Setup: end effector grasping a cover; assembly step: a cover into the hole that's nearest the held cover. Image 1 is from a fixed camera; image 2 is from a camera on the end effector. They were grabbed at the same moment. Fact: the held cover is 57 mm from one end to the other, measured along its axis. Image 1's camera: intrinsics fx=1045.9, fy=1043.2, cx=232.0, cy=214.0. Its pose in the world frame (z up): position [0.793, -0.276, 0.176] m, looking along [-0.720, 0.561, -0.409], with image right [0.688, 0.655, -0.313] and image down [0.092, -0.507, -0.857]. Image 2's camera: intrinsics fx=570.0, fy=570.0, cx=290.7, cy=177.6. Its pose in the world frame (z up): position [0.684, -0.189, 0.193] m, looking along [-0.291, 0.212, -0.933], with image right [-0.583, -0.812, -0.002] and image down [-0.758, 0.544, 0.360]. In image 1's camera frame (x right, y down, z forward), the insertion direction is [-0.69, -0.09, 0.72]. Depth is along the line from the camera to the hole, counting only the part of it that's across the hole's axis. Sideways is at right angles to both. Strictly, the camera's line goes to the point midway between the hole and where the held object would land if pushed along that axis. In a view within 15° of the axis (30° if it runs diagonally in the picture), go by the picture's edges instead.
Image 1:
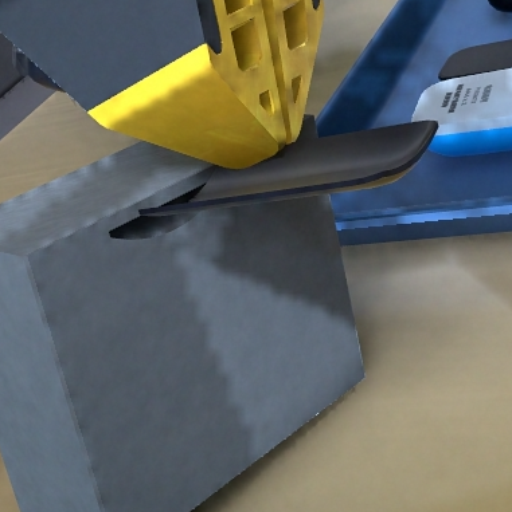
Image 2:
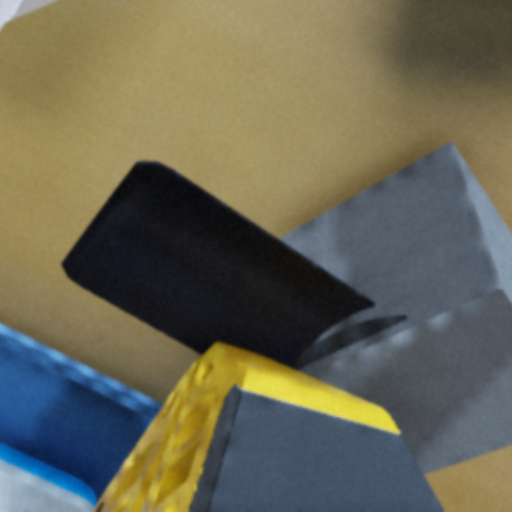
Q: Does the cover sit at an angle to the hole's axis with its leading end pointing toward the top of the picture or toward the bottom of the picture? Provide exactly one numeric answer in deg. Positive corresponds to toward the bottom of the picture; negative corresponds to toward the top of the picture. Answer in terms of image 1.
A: 13
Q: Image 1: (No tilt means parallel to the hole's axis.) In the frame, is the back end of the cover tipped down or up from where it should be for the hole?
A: up
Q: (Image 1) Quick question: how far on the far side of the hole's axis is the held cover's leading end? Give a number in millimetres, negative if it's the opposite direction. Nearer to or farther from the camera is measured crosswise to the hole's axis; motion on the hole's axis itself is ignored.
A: -2
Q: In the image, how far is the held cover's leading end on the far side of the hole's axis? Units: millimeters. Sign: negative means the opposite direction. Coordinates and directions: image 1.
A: -2
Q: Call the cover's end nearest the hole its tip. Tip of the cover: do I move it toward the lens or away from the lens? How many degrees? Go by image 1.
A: Away from the lens, 11°
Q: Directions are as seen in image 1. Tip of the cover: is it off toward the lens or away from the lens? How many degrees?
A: Toward the lens, 11°
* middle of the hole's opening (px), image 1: (173, 214)
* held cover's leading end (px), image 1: (186, 192)
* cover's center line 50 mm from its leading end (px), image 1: (384, 162)
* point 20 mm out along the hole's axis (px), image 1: (232, 223)
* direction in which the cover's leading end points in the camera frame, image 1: [-0.82, 0.11, 0.56]
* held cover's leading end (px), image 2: (320, 342)
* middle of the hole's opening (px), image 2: (338, 340)
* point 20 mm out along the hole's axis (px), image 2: (289, 281)
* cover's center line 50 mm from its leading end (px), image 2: (129, 227)
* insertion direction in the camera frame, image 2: [0.58, 0.76, 0.29]
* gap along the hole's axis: 6 mm
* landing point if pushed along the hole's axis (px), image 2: (334, 359)
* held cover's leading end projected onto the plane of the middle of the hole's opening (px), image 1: (170, 190)
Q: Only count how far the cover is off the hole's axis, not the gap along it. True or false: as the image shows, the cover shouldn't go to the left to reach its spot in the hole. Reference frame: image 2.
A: True
